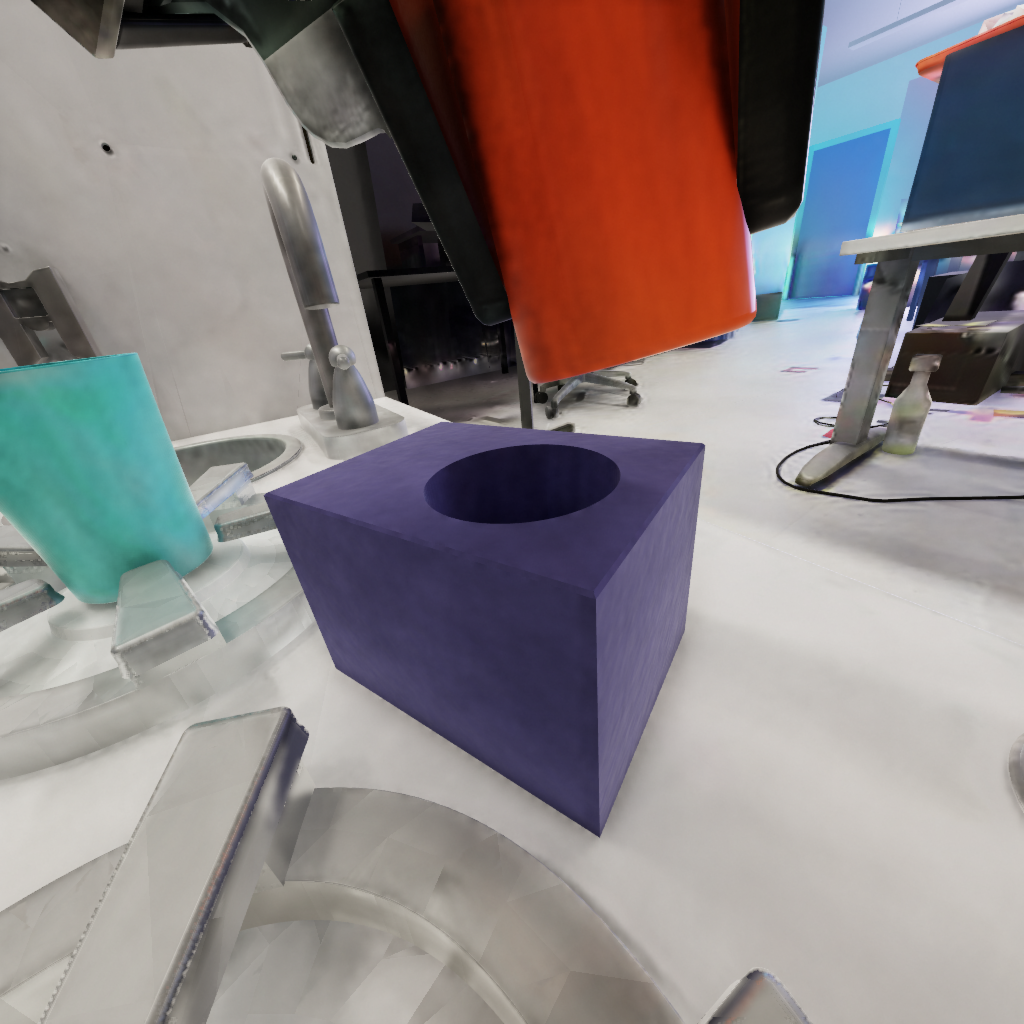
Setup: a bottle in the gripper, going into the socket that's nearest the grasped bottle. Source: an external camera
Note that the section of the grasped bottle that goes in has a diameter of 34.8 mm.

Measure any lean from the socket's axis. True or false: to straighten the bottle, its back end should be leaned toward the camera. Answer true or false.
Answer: true
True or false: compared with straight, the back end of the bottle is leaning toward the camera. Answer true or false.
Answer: false
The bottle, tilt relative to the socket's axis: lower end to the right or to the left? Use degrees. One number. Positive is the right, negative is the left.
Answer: 10
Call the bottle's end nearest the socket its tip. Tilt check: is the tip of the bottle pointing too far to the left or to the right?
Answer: right
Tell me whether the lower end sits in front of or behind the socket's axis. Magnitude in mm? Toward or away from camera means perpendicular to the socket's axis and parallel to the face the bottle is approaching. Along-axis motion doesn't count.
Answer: 1 mm in front
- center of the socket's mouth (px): (520, 476)
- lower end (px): (633, 356)
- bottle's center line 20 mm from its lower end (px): (608, 215)
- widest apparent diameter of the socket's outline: 197 px
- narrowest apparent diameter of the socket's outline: 77 px
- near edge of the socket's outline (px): (508, 523)
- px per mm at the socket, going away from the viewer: 2.1
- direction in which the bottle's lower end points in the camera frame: [0.27, 0.91, 0.31]
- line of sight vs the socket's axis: 68 deg
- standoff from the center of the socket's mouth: 20 mm
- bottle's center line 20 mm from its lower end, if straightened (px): (637, 204)
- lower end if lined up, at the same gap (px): (509, 366)
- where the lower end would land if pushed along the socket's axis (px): (630, 472)
